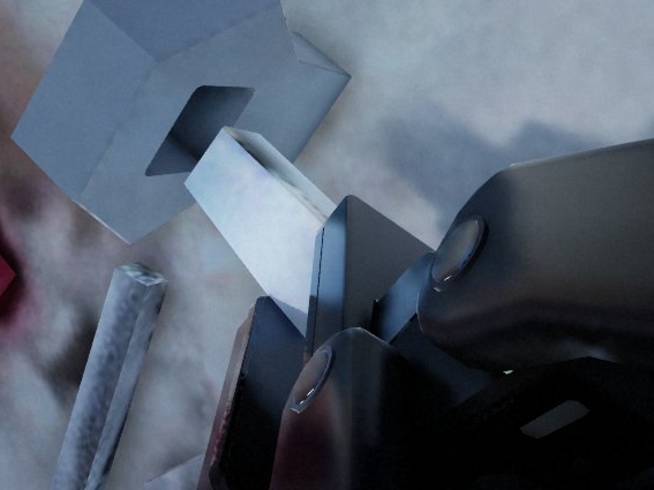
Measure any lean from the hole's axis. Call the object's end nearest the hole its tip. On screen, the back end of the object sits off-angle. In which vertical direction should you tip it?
Up
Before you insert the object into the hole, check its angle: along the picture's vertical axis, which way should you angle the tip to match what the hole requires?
Down
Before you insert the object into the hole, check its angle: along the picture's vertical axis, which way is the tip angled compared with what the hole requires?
Up
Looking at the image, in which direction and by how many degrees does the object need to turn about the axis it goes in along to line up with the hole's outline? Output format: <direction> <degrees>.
counterclockwise 6.4
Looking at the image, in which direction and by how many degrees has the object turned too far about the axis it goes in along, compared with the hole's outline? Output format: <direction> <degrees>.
clockwise 6.4
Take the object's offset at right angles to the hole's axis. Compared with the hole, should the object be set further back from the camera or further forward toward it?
Further back
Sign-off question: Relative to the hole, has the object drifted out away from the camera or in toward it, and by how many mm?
In toward the camera, 3.2 mm
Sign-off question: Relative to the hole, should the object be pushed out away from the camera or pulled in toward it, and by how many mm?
Out away from the camera, 3.2 mm
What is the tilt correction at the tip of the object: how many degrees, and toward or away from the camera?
3.4° toward the camera
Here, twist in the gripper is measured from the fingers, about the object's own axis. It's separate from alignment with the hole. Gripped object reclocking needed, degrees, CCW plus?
+5.5°
